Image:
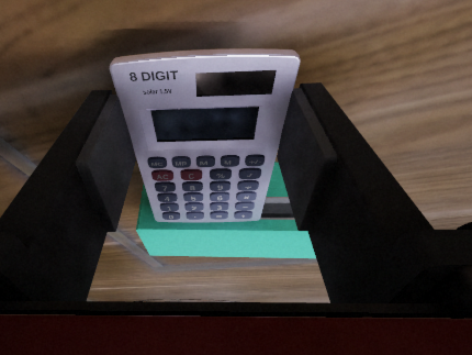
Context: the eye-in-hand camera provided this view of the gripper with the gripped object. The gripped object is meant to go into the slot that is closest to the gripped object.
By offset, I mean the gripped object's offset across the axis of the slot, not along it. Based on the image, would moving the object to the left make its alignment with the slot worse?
Yes
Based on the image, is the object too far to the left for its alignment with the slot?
Yes
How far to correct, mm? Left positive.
-25.2 mm
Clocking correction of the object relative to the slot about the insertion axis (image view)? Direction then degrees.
CW 2 deg
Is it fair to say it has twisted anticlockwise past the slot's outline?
Yes
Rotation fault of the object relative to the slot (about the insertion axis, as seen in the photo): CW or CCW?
CCW
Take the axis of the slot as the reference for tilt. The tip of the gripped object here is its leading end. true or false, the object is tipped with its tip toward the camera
true
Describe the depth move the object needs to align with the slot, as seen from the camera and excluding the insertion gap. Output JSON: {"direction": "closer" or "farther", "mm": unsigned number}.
{"direction": "farther", "mm": 10.8}
